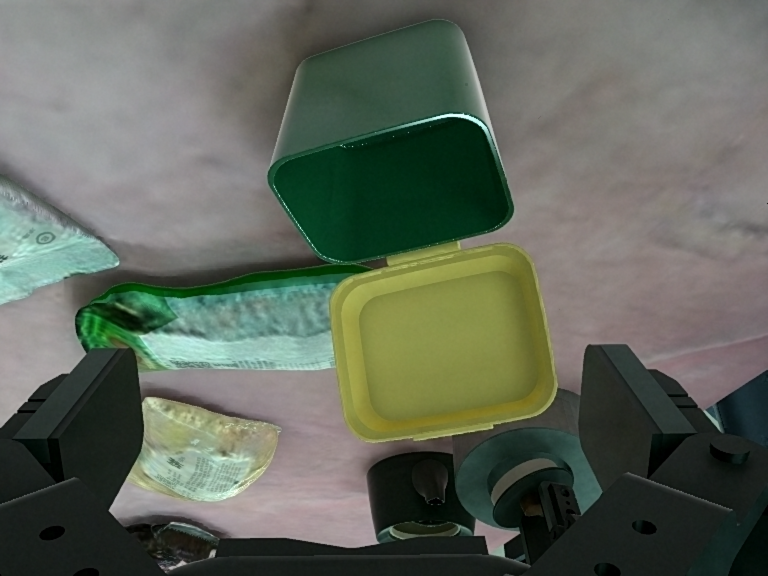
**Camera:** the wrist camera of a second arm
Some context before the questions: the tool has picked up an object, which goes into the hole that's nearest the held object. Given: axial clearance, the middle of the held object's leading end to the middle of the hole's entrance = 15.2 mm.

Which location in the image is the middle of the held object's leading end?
(523,483)
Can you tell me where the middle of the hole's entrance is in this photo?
(530,482)
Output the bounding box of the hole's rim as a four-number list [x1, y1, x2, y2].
[486, 451, 573, 512]
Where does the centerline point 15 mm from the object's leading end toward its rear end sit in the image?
(534,500)
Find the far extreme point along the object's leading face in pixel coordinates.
(524,502)
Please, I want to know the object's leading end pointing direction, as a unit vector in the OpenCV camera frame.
[-0.36, -0.60, 0.72]
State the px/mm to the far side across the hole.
1.0
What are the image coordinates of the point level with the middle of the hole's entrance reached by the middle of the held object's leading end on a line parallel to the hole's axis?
(521,466)
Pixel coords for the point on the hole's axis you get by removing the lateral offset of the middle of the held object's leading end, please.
(533,499)
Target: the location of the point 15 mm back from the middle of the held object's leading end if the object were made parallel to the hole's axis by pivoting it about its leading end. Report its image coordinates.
(526,500)
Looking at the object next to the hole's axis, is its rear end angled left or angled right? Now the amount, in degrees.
20° right
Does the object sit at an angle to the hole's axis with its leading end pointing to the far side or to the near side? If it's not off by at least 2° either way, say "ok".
near side
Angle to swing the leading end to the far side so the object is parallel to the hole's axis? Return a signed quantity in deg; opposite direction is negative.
+12
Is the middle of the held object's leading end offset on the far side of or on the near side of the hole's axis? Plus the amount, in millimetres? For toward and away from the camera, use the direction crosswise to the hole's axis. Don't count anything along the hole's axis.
17.1 mm to the near side
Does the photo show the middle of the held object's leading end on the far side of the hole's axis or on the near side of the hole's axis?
near side
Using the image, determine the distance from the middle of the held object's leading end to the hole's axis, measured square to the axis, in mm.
17.6
